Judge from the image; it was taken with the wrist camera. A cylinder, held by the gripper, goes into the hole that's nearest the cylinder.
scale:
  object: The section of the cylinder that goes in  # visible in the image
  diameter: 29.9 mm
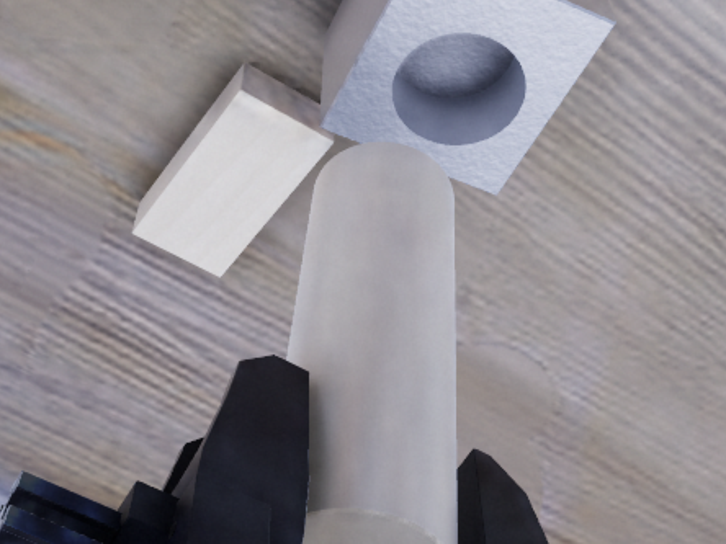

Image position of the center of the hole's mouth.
x=458, y=91

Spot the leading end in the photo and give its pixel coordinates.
x=383, y=199

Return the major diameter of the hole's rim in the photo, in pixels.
134

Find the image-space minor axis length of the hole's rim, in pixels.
111

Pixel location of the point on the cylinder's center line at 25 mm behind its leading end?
x=377, y=277

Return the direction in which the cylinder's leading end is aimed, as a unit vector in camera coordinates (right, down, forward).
[0.07, -0.57, 0.82]

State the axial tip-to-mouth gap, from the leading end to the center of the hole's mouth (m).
0.0302

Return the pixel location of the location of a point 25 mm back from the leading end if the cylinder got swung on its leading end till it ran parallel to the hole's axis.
x=385, y=279

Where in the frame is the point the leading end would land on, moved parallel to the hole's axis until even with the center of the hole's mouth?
x=381, y=119

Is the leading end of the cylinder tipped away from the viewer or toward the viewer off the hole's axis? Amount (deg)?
1° away

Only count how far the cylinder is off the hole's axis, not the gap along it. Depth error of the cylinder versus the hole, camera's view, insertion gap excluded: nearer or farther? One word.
farther

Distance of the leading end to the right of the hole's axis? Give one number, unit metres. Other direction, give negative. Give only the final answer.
-0.0182

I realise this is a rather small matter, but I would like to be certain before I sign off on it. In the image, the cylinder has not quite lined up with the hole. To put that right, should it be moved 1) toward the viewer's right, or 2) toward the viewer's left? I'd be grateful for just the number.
1

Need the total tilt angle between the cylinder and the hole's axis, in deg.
4
